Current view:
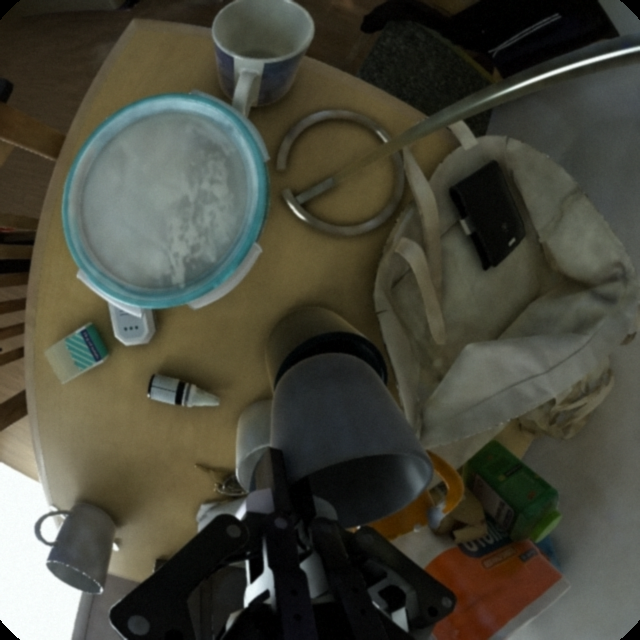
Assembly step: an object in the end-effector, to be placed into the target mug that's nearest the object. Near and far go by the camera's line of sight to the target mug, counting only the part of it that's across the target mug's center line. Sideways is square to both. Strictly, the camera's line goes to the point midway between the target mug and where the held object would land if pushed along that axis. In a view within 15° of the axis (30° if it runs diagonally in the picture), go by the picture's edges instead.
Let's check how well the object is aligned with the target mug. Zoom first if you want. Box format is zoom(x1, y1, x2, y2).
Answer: zoom(230, 260, 480, 510)
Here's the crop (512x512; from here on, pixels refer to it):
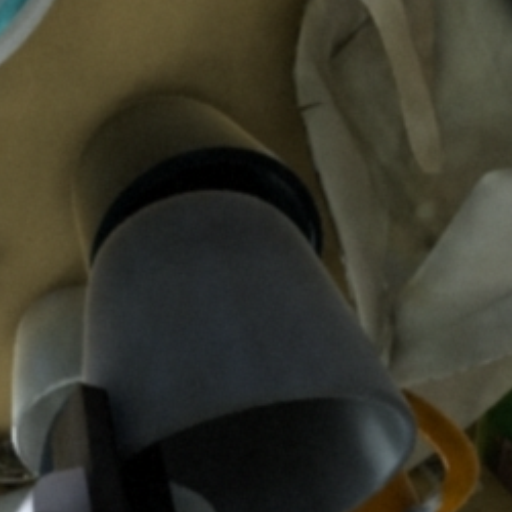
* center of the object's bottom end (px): x=198, y=277
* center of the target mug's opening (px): x=213, y=266
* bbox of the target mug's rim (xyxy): [103, 162, 314, 356]
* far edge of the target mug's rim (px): x=256, y=339
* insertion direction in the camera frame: [-0.24, -0.25, 0.94]
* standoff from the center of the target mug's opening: 20 mm
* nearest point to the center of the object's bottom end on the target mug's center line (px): x=229, y=291
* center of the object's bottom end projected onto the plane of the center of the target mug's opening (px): x=184, y=251
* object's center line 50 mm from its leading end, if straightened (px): x=244, y=360
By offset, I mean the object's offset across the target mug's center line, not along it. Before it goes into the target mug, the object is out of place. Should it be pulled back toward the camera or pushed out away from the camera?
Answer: Pushed out
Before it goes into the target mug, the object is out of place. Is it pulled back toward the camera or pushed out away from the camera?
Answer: Pulled back
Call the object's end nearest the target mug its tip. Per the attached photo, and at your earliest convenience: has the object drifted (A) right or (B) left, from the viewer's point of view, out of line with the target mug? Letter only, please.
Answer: B
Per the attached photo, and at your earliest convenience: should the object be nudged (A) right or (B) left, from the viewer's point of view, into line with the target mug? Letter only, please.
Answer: A
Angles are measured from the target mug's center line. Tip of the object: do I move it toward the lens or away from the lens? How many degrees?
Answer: Away from the lens, 11°
